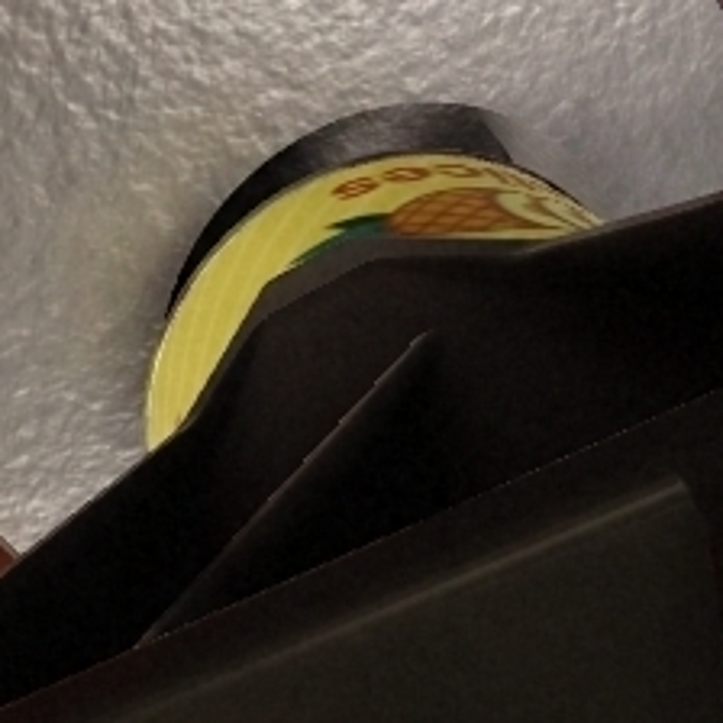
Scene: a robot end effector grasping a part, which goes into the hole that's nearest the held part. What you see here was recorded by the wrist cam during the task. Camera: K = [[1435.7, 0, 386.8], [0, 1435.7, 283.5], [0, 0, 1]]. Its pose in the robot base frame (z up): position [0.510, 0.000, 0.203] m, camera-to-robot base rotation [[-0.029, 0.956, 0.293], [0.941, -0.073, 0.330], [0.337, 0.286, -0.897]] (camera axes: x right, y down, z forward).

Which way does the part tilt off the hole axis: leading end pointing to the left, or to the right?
Right
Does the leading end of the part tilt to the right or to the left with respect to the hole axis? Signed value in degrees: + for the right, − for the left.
3
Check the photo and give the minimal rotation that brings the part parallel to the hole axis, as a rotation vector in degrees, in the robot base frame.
[-3, -2, 0]
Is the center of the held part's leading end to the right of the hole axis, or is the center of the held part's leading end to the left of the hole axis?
Left
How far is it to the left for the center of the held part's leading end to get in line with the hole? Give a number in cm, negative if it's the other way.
-0.4
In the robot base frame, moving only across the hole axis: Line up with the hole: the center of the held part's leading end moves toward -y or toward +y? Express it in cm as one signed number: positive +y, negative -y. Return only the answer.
0.4
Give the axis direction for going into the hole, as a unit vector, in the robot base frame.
[0.00, 0.00, -1.00]
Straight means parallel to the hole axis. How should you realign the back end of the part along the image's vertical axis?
Tilt it up
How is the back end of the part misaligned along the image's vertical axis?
Tilted down
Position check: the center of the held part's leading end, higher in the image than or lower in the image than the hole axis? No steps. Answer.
Lower
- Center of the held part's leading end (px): (407, 403)
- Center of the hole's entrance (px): (414, 354)
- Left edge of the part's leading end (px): (142, 433)
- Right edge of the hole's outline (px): (641, 325)
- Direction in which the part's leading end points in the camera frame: [-0.28, -0.32, 0.91]
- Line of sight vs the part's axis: 29°
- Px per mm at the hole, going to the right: 7.4
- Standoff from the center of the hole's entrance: 0.8 cm
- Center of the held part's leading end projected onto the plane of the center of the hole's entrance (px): (384, 380)
